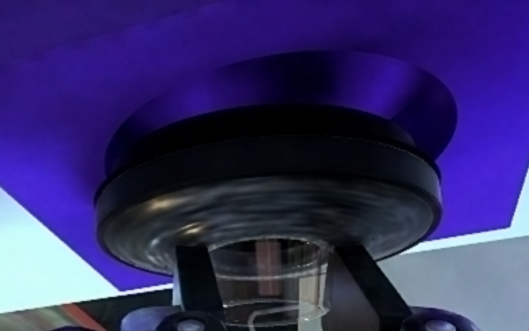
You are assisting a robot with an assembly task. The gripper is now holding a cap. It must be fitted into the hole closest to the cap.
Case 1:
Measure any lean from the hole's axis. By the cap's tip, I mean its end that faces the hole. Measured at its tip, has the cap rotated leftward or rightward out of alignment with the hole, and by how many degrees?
Rightward, 4°

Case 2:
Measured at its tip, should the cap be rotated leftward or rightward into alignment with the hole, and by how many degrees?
Leftward, 4°

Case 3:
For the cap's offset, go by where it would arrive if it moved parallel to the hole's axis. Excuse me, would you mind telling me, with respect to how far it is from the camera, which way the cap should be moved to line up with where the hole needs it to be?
Farther from the camera

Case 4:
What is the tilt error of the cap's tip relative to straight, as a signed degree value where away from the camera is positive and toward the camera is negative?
-4°

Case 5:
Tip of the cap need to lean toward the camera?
No

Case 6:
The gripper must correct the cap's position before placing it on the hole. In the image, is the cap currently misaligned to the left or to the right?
To the left

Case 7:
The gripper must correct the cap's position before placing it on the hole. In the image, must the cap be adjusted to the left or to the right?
To the right
